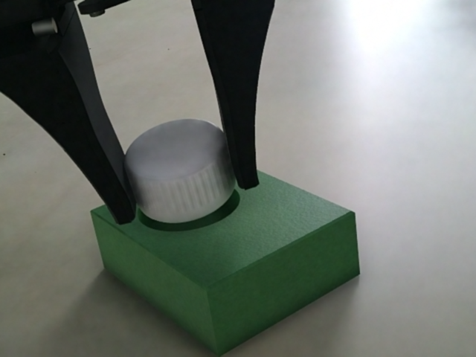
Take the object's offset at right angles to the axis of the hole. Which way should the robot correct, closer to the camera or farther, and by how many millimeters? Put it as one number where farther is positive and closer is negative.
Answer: +6.5 mm

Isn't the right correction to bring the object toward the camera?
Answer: No

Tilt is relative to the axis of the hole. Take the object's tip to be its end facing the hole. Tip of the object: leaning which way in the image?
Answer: Right

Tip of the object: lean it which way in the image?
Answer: Left

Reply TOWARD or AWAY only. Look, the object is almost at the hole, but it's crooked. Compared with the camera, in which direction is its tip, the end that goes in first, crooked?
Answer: AWAY

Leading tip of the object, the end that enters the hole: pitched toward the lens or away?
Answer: Away

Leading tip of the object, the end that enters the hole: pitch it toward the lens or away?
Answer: Toward the lens
